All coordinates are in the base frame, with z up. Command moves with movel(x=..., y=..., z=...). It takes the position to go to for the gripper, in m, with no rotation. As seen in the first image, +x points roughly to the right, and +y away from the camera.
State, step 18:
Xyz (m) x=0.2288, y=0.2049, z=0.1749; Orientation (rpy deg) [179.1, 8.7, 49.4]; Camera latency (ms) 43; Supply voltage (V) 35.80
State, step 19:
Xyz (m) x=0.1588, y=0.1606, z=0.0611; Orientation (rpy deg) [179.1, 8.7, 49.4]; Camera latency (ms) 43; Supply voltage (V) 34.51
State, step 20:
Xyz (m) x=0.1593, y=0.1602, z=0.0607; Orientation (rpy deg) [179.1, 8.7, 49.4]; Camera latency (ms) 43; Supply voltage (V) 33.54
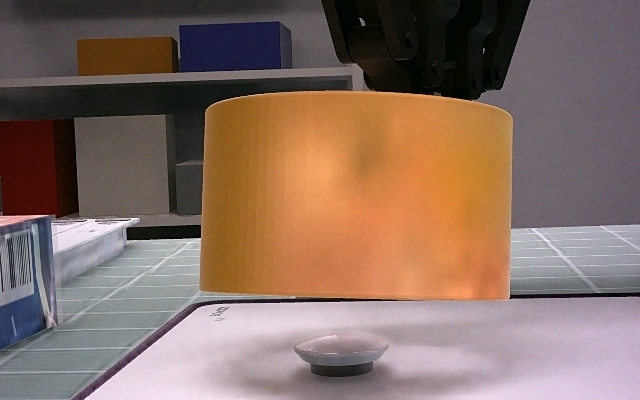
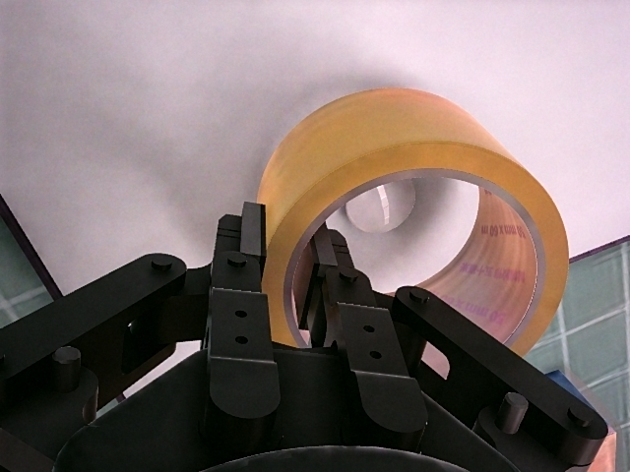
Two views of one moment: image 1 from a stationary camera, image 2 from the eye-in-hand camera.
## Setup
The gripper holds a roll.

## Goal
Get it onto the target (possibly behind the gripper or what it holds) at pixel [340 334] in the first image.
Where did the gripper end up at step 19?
x=0.1588, y=0.1606, z=0.0611
